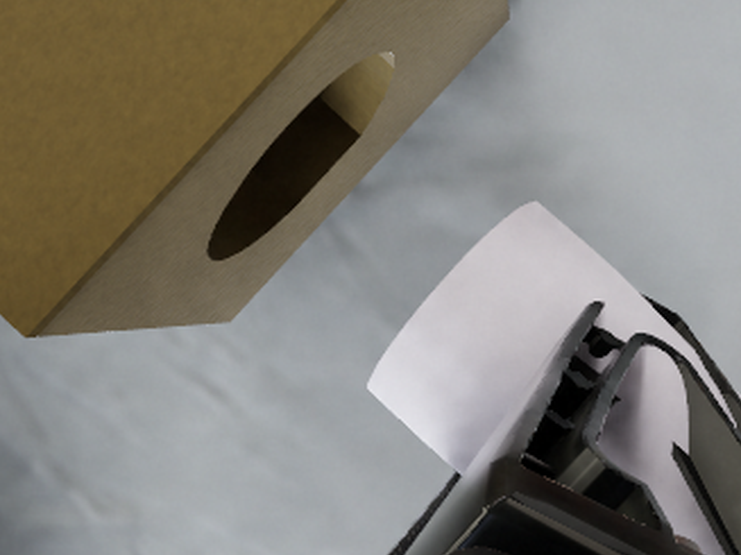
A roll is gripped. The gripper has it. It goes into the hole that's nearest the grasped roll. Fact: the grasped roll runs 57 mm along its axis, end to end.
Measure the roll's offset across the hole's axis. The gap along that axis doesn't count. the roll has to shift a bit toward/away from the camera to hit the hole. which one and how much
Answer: toward, 3.2 mm
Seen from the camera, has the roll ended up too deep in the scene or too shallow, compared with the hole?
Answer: Too deep
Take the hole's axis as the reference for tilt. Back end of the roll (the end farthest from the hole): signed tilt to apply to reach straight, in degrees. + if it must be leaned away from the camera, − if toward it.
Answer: 5°
